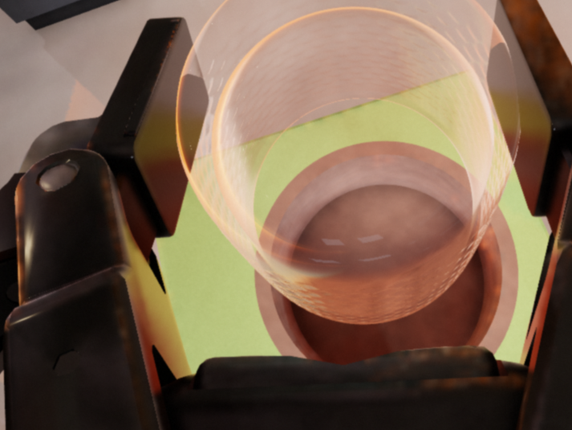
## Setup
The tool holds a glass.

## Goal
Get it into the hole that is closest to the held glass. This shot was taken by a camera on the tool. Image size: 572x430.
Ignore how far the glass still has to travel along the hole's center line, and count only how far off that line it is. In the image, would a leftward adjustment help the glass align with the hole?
No
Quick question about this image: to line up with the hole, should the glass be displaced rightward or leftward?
It should be displaced rightward.
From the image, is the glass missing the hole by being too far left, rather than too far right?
Yes
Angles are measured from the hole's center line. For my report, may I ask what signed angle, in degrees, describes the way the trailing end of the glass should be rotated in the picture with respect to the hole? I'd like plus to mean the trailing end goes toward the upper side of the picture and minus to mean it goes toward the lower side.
+3°
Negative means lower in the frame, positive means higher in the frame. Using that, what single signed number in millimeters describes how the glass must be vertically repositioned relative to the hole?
-18.9 mm
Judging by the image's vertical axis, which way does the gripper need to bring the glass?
Down
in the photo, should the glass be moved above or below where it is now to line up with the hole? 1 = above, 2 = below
2
